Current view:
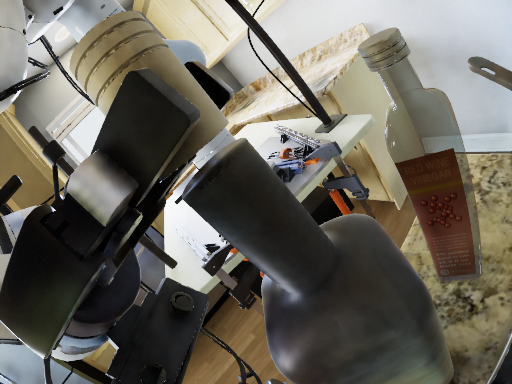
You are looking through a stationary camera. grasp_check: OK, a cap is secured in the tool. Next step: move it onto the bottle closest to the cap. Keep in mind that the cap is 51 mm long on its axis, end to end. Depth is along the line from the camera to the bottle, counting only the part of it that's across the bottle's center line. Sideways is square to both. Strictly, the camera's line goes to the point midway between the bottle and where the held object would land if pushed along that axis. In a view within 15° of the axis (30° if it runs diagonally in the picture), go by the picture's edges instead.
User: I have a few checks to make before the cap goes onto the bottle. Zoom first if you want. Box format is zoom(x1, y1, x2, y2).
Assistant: zoom(20, 0, 310, 290)
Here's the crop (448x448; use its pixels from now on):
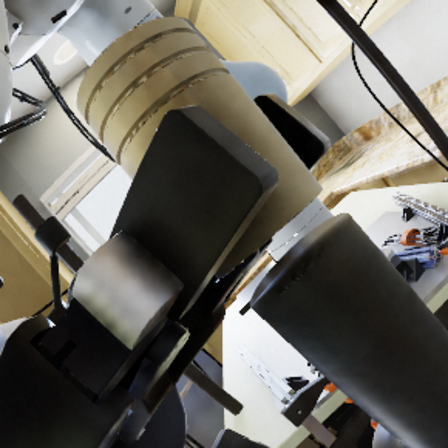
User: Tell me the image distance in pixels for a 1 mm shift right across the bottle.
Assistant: 4.7
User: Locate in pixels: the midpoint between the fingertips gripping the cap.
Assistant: (268, 127)
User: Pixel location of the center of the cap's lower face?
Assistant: (270, 233)
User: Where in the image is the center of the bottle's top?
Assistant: (297, 258)
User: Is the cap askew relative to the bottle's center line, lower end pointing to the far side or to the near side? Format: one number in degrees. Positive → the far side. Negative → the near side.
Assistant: -4
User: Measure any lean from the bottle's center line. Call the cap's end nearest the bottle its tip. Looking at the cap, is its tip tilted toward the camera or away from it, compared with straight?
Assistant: toward
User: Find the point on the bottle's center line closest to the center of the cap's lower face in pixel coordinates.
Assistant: (274, 232)
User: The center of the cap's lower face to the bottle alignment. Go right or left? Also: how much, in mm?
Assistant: right, 0.6 mm
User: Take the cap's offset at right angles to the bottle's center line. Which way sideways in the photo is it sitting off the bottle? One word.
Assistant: left
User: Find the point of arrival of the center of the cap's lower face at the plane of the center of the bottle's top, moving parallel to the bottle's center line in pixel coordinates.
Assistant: (293, 257)
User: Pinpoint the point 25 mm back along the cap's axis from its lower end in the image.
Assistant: (197, 147)
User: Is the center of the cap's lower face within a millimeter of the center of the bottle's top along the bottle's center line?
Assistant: no
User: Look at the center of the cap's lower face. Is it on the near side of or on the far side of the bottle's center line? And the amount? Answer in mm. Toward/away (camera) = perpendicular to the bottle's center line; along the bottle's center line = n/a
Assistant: far side, 3.7 mm
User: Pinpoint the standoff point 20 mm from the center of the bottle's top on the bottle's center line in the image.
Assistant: (233, 189)
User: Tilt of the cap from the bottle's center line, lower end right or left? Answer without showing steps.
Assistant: left
